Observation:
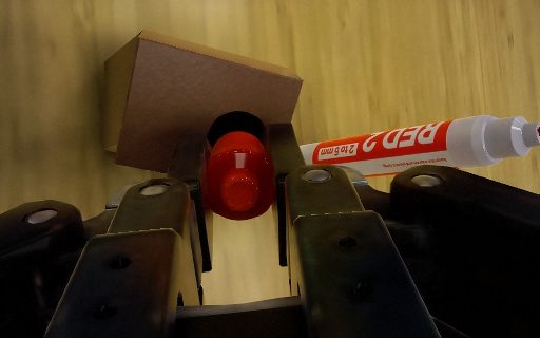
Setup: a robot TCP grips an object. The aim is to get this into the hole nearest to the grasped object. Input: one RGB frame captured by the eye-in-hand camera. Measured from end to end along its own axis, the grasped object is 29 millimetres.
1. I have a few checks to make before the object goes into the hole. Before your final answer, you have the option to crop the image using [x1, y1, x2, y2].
[150, 40, 320, 210]
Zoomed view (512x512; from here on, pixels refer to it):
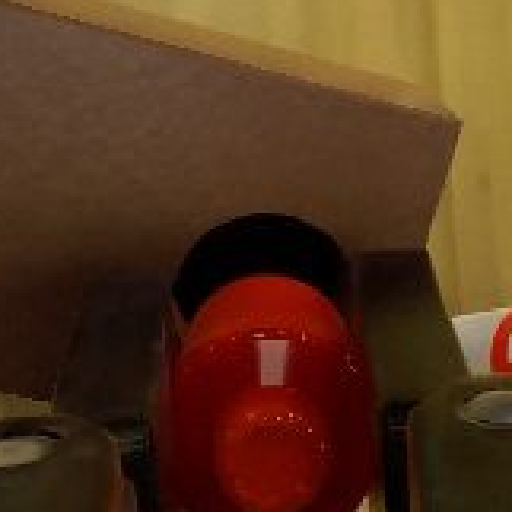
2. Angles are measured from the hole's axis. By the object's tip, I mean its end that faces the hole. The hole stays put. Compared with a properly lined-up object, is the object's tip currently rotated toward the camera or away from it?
The tip is rotated 4.4° away from the camera.
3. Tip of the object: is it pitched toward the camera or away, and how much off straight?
Away, 4.4°
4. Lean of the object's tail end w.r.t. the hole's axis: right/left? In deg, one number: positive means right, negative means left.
-4.1
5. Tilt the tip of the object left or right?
Left
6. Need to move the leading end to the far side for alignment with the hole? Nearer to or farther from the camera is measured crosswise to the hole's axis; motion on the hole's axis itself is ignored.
no
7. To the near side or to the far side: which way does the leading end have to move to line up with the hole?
near side
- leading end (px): (268, 353)
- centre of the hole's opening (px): (266, 304)
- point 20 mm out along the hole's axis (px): (290, 379)
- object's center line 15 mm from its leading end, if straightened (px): (285, 413)
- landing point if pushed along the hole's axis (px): (264, 340)
